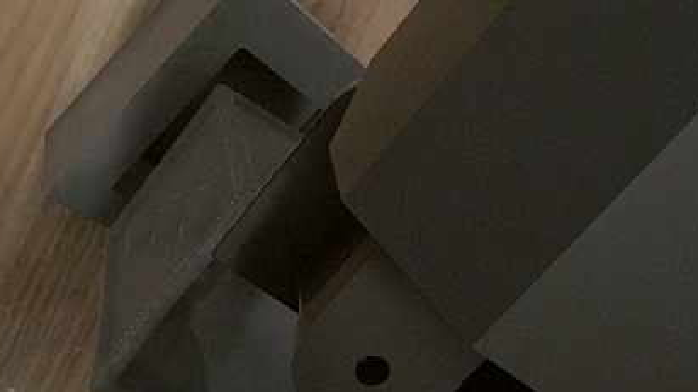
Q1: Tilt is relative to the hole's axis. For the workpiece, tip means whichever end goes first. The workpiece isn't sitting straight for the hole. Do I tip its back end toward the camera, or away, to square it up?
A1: Away

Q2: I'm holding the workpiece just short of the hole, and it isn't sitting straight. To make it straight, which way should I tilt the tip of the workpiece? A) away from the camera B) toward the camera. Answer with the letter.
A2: B

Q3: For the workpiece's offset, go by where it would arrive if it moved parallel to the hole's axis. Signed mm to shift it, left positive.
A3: -5.5 mm

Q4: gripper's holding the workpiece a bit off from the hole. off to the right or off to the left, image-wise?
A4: to the left

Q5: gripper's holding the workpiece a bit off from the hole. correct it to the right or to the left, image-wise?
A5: to the right

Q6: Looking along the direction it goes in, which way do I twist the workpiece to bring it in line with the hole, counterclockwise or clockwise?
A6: Twist it 6° clockwise.

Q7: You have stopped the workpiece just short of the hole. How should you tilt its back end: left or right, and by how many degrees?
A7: Right, 5°

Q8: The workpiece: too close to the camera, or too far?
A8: Too far
